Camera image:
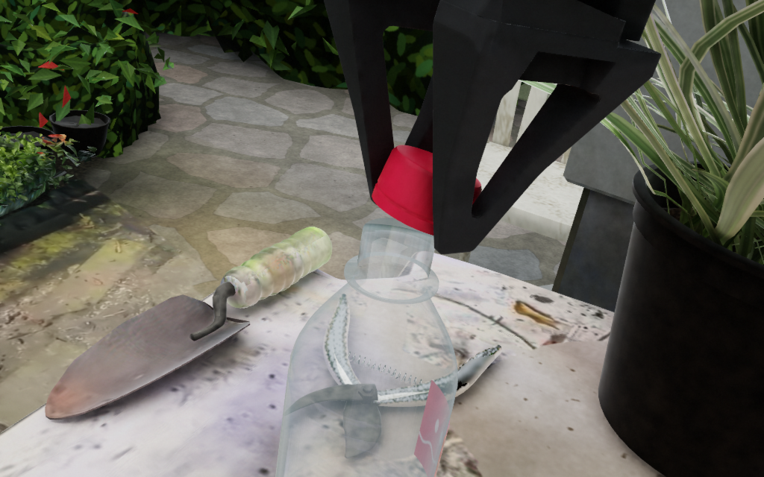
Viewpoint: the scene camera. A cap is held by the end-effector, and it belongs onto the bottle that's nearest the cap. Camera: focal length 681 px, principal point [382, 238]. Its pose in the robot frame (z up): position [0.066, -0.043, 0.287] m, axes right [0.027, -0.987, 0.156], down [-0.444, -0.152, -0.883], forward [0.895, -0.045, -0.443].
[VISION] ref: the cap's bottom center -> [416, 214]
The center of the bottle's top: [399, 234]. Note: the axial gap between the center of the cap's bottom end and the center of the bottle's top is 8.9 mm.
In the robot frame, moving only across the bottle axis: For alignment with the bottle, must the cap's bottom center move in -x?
No

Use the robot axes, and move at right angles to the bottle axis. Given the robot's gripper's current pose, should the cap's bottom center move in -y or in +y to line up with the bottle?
+y

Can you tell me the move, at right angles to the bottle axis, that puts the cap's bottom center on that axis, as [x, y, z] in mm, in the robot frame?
[1.3, 4.0, 0.0]

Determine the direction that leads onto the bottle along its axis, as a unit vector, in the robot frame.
[0.00, 0.00, -1.00]

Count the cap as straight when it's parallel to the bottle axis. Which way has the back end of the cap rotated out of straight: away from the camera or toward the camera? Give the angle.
Away from the camera, 7°

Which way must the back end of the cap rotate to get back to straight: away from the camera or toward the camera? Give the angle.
Toward the camera, 7°

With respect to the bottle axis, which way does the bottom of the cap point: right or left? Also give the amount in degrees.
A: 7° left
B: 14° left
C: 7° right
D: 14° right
B

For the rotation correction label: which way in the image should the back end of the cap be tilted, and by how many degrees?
Left, 14°
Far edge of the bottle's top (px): [402, 219]
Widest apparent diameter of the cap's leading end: 98 px
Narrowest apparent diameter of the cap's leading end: 27 px
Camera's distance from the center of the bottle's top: 22.8 cm
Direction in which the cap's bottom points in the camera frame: [-0.40, 0.86, 0.32]
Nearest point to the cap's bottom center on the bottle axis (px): [404, 210]
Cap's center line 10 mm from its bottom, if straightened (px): [421, 185]
